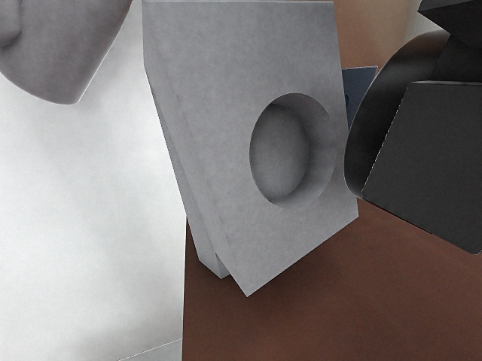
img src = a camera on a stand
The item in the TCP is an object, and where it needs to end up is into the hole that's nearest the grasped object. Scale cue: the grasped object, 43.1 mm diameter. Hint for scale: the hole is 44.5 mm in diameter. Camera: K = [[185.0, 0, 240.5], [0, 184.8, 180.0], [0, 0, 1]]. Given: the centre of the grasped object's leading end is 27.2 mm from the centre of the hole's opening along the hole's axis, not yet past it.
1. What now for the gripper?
Tilt the object's tail end 17 degrees toward the top of the picture, pivoting on its leading end. Shift the object 6.1 mm toward the bottom of the picture and 10.1 mm nearer to the camera. Then slide it straight in.
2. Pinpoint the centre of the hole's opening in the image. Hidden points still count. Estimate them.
(298, 153)
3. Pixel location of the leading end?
(396, 129)
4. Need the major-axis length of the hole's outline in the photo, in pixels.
116
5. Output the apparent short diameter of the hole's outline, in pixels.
87
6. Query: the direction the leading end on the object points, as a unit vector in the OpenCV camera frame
[-0.45, -0.41, 0.79]
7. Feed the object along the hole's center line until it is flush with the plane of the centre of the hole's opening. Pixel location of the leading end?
(317, 137)
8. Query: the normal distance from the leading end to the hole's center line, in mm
11.8
